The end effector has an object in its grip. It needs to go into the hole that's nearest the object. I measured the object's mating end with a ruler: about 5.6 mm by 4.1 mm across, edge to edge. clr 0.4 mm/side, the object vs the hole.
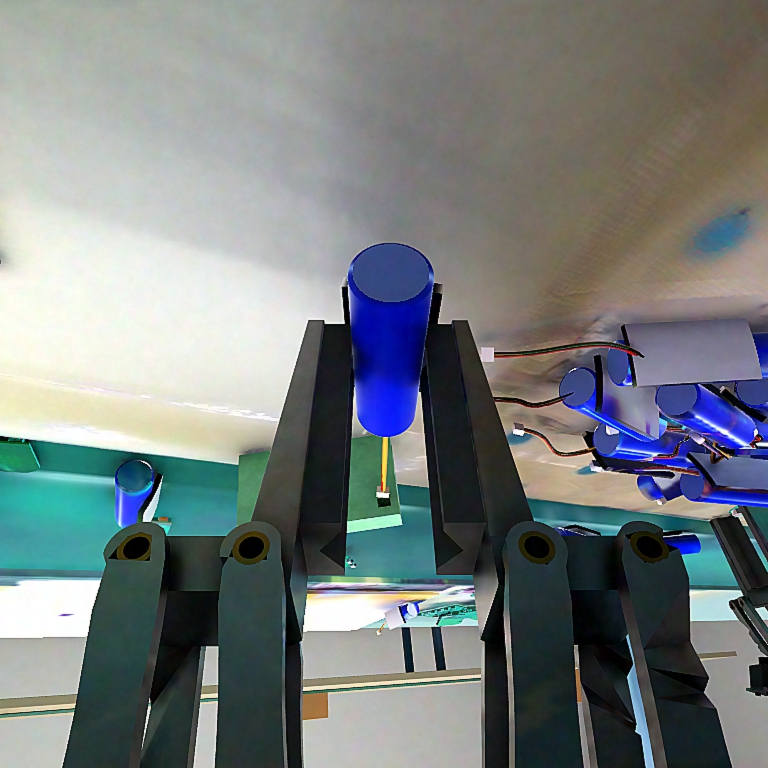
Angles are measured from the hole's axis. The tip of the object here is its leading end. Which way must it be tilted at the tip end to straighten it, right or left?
right

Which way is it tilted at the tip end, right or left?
left

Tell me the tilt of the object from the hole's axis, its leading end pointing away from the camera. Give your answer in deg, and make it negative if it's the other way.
3

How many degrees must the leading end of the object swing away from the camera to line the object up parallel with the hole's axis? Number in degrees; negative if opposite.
-3

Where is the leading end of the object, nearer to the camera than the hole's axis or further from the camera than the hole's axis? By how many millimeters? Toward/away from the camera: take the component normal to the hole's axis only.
Nearer, 3.4 mm

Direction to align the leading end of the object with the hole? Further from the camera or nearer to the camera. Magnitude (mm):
Further, 3.4 mm
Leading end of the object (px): (382, 493)
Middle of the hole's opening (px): (383, 501)
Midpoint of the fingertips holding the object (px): (387, 354)
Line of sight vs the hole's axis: 20 degrees
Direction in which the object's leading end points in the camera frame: [-0.01, 0.51, 0.86]
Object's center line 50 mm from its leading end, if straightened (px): (369, 448)
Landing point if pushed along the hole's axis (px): (387, 507)
